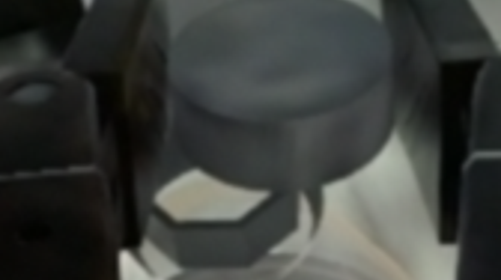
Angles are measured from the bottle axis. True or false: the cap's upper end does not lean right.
false

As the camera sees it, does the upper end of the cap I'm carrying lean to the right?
Yes

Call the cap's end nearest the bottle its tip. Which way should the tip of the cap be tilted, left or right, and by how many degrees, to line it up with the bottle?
Right, 2.1 degrees

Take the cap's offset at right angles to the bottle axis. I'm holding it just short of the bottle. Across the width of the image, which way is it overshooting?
To the right.

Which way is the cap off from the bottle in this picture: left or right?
right

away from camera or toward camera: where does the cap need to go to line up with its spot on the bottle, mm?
toward camera, 2.5 mm

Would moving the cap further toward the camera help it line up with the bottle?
Yes

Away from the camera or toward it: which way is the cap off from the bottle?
away

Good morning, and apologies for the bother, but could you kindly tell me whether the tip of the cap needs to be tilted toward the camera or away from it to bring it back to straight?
Away

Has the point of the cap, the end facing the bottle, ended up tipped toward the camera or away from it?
Toward the camera

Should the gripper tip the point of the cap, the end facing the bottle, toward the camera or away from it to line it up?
Away from it
